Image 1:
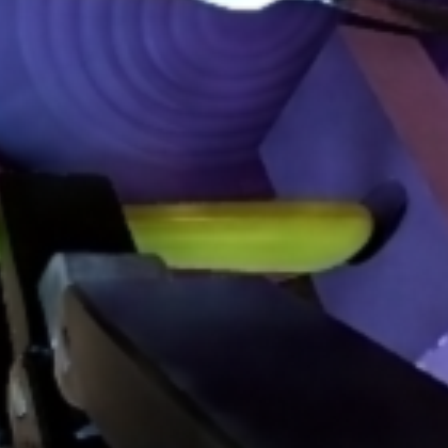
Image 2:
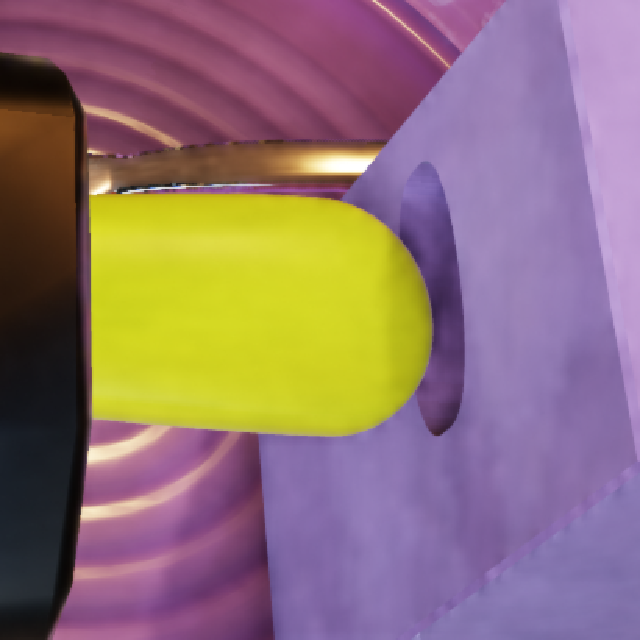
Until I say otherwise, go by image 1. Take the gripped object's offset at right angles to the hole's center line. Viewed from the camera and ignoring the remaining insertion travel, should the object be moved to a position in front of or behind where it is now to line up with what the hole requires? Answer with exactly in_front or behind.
in_front
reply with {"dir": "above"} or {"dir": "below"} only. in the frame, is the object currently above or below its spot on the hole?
{"dir": "below"}
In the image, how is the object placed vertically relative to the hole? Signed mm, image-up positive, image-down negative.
-3.4 mm
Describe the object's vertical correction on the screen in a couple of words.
Move it up
